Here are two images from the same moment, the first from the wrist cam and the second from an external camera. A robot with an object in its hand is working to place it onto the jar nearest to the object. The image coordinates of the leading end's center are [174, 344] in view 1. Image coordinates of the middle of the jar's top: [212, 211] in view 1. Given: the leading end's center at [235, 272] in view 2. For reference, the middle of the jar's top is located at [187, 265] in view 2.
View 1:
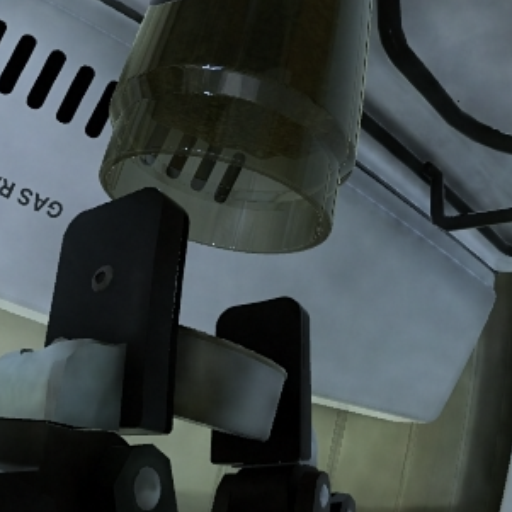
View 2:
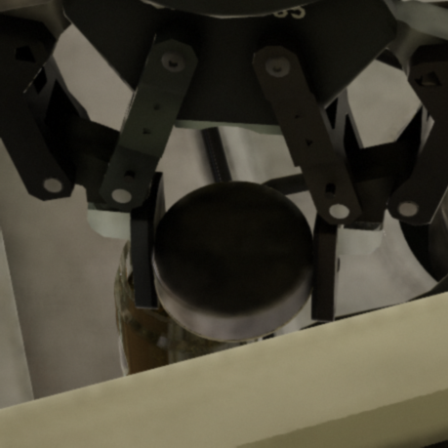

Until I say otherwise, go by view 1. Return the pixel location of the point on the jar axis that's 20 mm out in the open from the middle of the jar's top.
[182, 326]
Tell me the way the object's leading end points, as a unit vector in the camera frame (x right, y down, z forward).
[0.28, -0.89, 0.35]
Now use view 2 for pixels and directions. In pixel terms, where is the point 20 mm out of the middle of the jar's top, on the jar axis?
[186, 229]
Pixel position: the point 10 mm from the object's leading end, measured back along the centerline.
[232, 253]
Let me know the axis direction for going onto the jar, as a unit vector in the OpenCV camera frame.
[-0.06, 0.56, 0.83]
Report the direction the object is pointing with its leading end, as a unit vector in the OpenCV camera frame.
[0.01, 0.56, 0.83]
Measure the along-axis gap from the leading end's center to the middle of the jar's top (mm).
21.1 mm
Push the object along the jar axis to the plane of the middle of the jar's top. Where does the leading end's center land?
[235, 309]
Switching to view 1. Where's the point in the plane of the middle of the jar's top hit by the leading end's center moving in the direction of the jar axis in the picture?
[200, 244]
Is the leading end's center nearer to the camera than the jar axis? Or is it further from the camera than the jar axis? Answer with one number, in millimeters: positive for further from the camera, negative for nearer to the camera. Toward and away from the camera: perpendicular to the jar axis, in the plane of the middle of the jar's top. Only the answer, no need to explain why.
+20.5
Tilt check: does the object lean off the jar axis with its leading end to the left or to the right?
Right
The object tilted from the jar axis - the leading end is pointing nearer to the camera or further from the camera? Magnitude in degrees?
Further, 3°
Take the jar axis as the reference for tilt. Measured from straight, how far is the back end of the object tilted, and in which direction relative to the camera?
3°, toward the camera
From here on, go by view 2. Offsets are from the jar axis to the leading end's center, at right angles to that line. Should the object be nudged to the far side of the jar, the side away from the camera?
Yes
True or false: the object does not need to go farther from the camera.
False
